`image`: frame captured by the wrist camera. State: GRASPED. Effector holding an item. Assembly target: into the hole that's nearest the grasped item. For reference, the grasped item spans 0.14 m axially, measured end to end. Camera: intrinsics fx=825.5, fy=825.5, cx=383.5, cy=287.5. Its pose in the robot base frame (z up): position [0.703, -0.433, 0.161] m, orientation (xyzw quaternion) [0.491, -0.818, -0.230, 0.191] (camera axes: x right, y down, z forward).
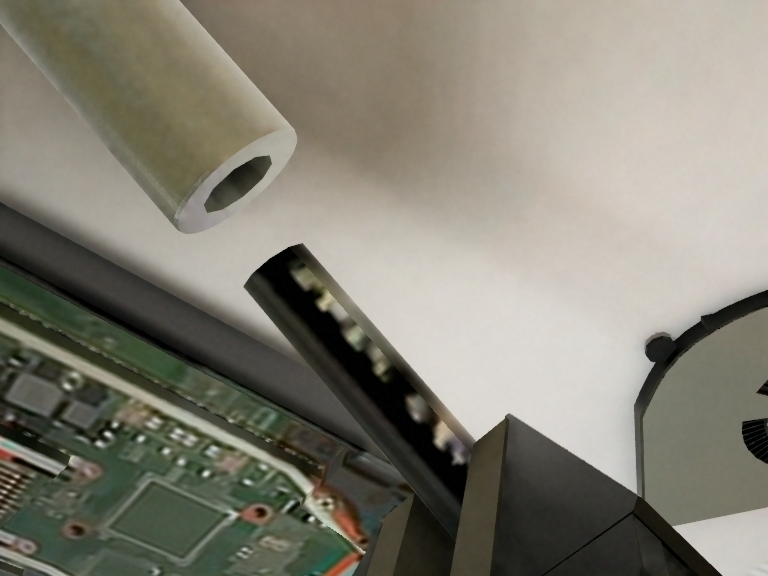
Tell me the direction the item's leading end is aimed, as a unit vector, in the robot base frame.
[0.78, 0.29, -0.55]

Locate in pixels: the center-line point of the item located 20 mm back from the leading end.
[371, 378]

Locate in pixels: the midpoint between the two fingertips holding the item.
[515, 541]

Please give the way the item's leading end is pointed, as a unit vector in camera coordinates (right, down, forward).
[-0.66, -0.75, 0.09]

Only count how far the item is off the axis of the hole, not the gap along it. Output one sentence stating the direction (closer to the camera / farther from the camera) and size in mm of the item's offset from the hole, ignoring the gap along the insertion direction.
The item is 2.5 mm farther from the camera.

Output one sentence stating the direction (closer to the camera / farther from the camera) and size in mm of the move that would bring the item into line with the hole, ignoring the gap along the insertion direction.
Move it 2.5 mm closer to the camera.

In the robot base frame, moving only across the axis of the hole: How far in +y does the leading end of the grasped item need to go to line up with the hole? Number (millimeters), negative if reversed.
-4.0

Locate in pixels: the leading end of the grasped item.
[273, 264]

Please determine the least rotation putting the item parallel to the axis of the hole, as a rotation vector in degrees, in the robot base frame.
[0, 0, 0]

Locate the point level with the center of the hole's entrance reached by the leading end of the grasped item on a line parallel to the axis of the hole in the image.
[221, 205]

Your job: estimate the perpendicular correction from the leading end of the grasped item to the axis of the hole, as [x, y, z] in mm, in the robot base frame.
[1.9, -4.0, 0.6]

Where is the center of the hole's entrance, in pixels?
[239, 183]

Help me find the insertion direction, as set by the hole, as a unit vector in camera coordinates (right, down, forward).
[-0.66, -0.75, 0.10]

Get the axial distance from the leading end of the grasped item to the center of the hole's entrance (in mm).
10.9
